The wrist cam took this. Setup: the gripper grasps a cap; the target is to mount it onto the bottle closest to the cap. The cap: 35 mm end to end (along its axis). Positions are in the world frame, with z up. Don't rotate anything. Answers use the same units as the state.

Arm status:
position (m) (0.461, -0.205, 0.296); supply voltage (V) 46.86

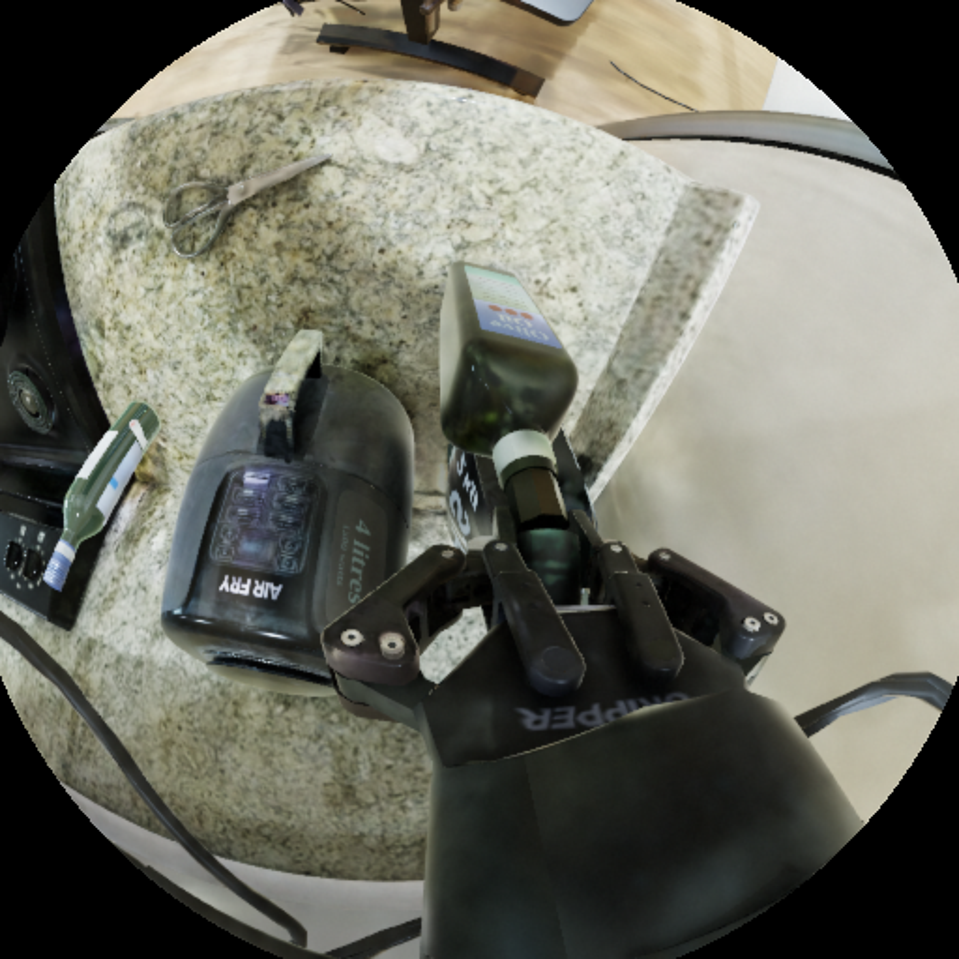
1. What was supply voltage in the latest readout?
46.86 V
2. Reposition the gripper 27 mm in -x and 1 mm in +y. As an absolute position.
(0.434, -0.204, 0.296)
